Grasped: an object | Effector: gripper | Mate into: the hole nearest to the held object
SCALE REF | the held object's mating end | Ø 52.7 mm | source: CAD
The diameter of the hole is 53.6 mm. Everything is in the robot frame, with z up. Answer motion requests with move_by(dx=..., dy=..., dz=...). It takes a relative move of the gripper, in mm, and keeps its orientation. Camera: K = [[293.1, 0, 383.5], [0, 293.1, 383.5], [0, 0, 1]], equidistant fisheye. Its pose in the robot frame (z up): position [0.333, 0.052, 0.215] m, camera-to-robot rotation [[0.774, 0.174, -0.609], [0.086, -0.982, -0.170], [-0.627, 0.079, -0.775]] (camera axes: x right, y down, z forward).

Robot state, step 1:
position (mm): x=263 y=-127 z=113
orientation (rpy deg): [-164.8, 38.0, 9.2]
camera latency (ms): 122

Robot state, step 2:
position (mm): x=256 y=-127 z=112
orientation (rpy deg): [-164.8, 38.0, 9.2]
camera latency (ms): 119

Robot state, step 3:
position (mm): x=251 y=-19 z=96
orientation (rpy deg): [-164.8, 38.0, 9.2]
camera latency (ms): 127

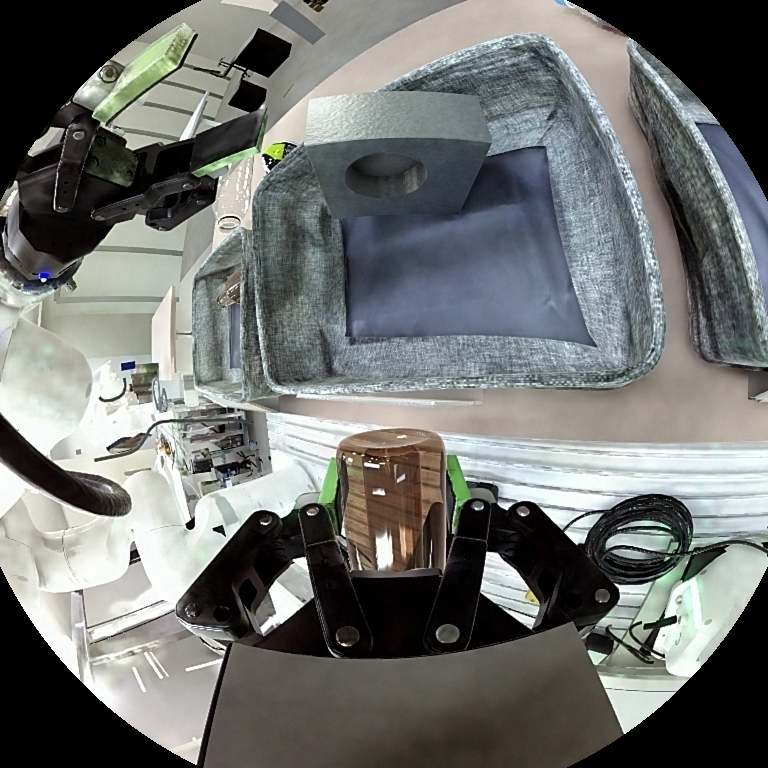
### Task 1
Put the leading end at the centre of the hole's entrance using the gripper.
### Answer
move_by(dx=-41, dy=152, dz=-28)
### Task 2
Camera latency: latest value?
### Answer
127 ms
